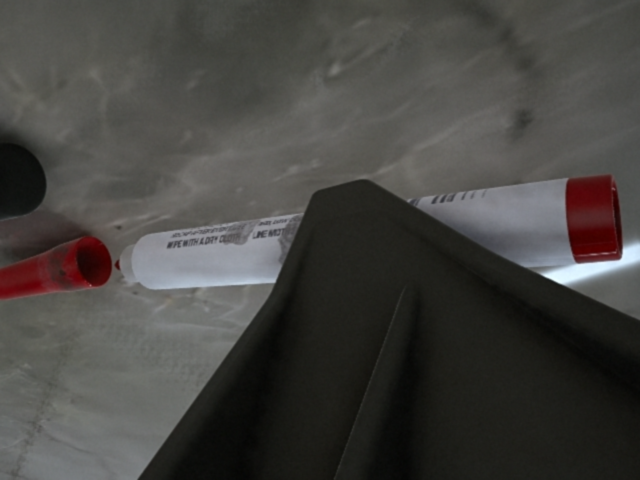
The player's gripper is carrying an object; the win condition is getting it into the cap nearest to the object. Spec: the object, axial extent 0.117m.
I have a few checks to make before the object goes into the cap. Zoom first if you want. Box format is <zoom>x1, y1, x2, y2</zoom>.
<zoom>0, 150, 230, 380</zoom>
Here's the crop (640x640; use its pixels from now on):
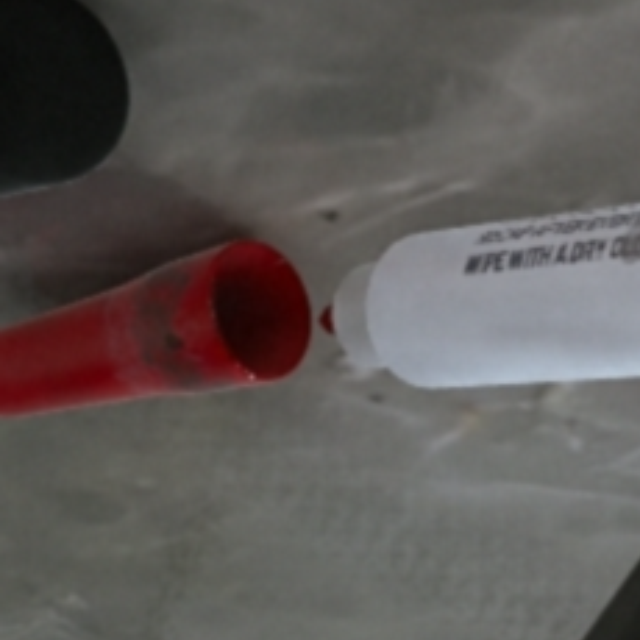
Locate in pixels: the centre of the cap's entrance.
[262, 309]
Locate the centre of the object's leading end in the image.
[320, 320]
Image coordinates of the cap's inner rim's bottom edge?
[280, 373]
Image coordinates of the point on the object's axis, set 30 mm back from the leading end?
[549, 298]
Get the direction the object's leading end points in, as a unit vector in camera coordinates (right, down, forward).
[-0.84, 0.09, 0.54]
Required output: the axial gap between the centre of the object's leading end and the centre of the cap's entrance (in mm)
7 mm
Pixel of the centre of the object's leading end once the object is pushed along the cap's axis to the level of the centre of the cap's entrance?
[263, 334]
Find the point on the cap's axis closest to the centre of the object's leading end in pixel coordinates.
[319, 295]
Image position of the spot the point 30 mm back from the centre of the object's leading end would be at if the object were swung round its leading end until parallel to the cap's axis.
[593, 253]
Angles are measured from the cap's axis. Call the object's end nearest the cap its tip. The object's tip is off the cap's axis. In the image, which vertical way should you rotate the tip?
Down
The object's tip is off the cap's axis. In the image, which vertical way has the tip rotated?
Up
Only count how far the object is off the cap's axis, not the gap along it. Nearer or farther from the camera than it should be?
nearer
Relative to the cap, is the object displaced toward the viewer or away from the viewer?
Toward the viewer
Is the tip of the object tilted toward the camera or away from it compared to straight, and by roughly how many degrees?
Away from the camera, 14°
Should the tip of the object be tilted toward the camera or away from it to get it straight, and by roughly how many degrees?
Toward the camera, 14°
